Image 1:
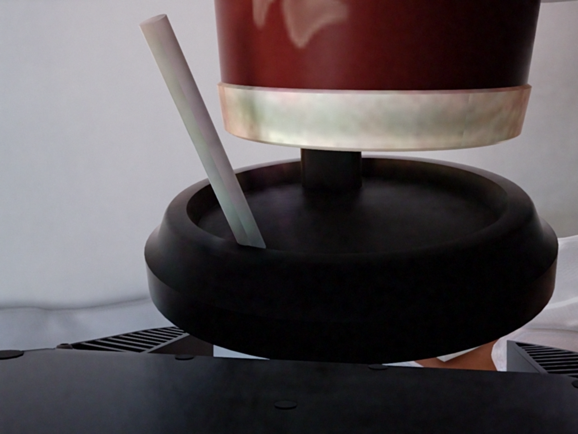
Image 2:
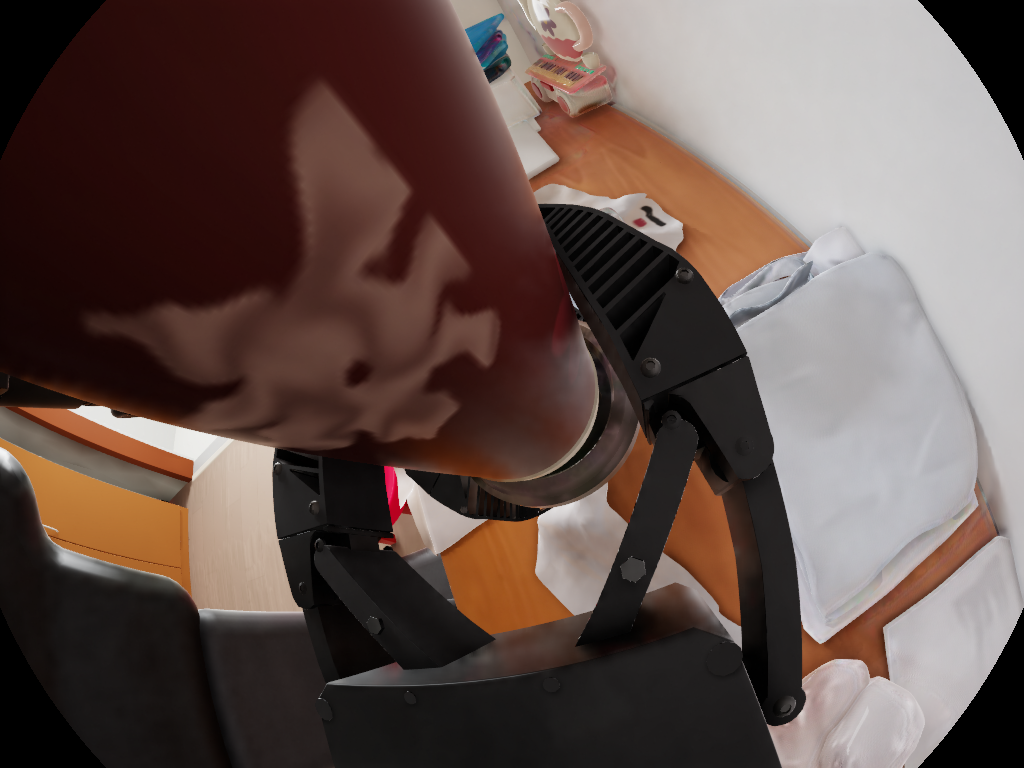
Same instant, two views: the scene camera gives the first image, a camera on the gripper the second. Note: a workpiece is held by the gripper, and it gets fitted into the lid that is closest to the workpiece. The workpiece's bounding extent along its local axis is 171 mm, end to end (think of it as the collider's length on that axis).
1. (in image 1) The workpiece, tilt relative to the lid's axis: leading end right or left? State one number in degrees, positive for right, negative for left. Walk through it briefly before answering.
Leading end at (368, 129)
20 mm back along its center line: (371, 35)
If it were straight, that would be at (367, 35)
The difference has a component of 4.4 px right
At about 4.75 px/mm, that's 4.4 / 4.75 = 0.9 mm
Its back end leans asin(0.9 / 20) = 3° that way, so its leading end points left
Final answer: -3
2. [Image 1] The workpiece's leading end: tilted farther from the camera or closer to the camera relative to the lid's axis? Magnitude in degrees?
5 degrees closer
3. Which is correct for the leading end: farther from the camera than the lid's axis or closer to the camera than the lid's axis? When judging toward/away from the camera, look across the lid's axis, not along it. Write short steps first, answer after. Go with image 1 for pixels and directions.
Image 1: leading end at (368, 129), lid at (344, 196)
Image 2: leading end at (518, 400), lid at (533, 399)
Let g be the gap along the axis, d the offset away from image 1's camera, and s the offset to the right in image 1
s ≈ 5.6 mm
In image 1 it looks 14.7 mm out along the axis: 0.95 g + 0.31 d - 0.01 s = 14.7
In image 2 it looks 3.9 mm out along the axis: 0.5 g - 0.78 d - 0.37 s = 3.9
Solving: g = 14.9 mm, d = 1.9 mm
Final answer: farther
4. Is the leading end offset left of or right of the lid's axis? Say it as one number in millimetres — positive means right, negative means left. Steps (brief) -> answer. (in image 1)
Leading end at (368, 129), lid at (344, 196)
Gap along the axis ≈ 14.9 mm
Pushed straight in, it lands at (368, 193)
Its miss has a component of 24.8 px right
Scale that way ≈ 4.39 px/mm
Offset = 24.8 / 4.39 = 5.6 mm
Final answer: 5.6
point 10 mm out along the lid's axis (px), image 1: (342, 153)
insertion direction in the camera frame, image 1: [0.05, 0.94, 0.33]
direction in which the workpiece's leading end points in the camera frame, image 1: [0.00, 0.96, 0.26]
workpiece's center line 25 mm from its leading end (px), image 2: (493, 379)
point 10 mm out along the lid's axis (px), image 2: (524, 390)
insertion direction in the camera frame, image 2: [0.41, 0.38, 0.83]
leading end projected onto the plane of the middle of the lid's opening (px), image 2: (532, 412)
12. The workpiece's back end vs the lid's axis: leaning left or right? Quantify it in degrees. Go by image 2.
3 degrees right
